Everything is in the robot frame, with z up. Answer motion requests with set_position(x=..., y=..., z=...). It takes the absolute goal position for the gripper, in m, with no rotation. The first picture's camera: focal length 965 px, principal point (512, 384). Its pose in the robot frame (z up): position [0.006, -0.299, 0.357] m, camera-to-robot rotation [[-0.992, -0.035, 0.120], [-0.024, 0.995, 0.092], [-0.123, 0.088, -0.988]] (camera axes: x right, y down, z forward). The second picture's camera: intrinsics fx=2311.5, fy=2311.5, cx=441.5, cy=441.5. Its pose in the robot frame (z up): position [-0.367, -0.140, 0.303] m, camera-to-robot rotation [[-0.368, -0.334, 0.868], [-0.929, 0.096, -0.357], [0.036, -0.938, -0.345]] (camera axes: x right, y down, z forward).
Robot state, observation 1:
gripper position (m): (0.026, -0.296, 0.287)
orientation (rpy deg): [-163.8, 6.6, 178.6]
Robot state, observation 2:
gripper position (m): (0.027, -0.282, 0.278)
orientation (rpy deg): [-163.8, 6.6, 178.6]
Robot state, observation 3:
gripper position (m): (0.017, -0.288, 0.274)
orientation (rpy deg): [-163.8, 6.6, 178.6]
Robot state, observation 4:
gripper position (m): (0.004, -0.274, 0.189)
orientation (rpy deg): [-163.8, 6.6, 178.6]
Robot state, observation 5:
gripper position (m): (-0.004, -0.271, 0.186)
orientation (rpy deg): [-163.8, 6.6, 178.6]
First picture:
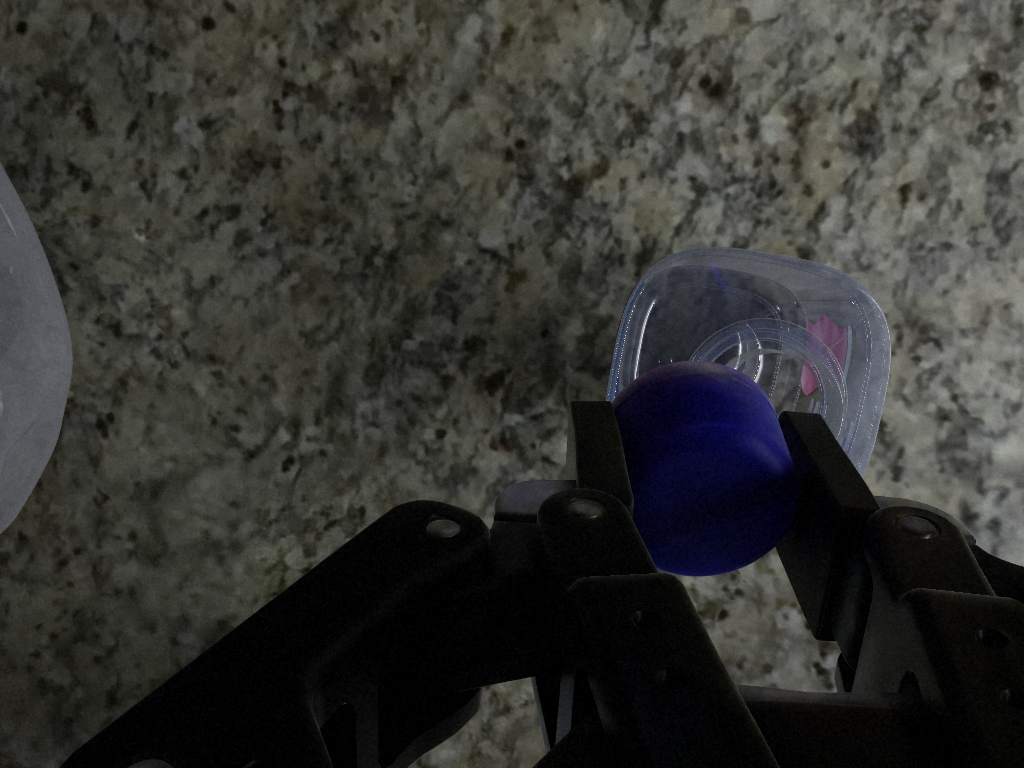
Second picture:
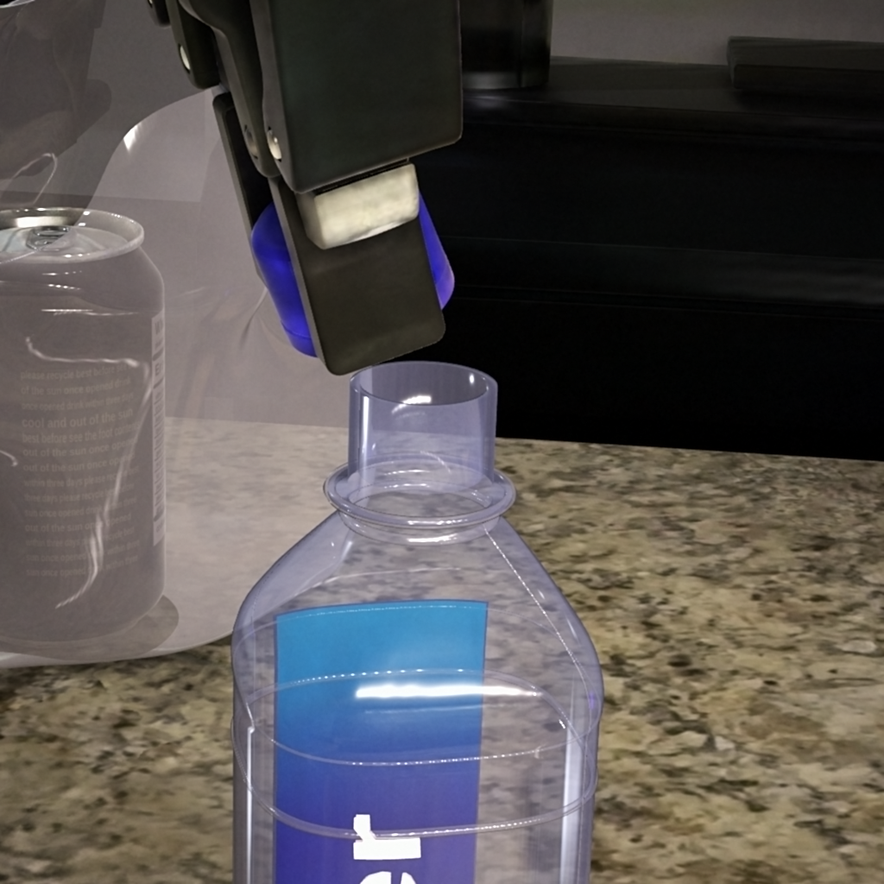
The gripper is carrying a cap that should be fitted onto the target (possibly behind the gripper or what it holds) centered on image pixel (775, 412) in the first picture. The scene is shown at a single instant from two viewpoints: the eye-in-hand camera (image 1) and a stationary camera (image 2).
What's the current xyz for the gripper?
(-0.004, -0.271, 0.186)
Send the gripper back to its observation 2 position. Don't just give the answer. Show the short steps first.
Now at (-0.004, -0.271, 0.186)
Move by (0.031, -0.011, 0.092)
x: -0.004 + 0.031 = 0.027
y: -0.271 - 0.011 = -0.282
z: 0.186 + 0.092 = 0.278
Final answer: set_position(x=0.027, y=-0.282, z=0.278)
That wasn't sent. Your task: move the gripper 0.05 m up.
set_position(x=-0.004, y=-0.271, z=0.236)
